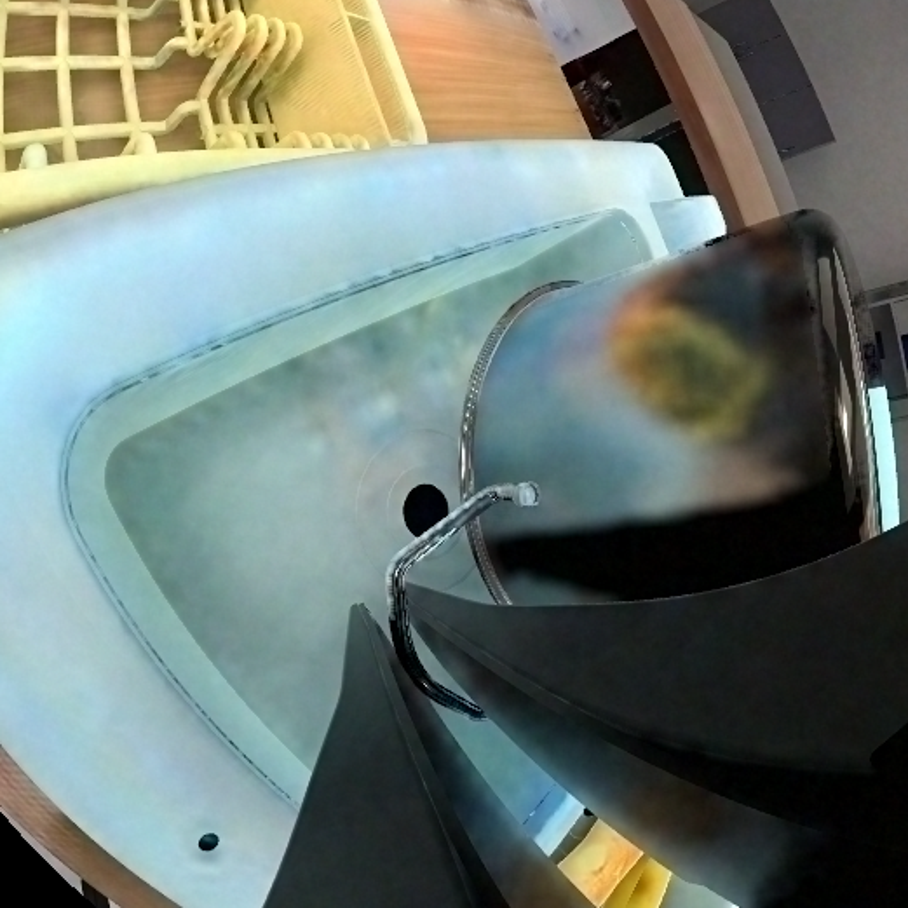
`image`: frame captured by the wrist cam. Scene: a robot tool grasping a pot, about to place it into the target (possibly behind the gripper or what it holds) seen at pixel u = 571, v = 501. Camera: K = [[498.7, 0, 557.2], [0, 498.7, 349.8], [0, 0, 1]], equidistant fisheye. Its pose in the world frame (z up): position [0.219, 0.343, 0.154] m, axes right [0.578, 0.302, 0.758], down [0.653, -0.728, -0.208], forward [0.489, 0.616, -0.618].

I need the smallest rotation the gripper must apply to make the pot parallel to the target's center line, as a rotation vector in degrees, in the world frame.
[0, -1, 0]
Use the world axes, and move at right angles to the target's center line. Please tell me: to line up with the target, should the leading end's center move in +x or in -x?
-x
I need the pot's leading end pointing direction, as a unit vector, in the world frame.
[-0.01, 0.00, -1.00]
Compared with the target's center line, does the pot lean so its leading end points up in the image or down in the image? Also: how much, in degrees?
0°
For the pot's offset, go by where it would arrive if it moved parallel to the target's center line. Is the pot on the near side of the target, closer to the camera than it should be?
No
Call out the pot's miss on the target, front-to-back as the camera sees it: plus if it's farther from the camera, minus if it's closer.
+12.6 mm
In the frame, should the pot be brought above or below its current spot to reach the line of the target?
Below
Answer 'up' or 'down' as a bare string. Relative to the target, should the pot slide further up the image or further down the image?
down
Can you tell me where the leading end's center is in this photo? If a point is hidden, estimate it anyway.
(609, 468)
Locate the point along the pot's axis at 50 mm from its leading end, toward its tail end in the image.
(812, 444)
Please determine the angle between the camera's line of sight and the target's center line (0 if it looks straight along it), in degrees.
51°
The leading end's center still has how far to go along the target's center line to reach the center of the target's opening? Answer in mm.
2.1 mm
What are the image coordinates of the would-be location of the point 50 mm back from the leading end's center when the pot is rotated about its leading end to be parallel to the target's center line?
(812, 444)
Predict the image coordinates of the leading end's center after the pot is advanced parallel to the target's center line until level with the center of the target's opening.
(602, 468)
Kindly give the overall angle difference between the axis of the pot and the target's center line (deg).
1°
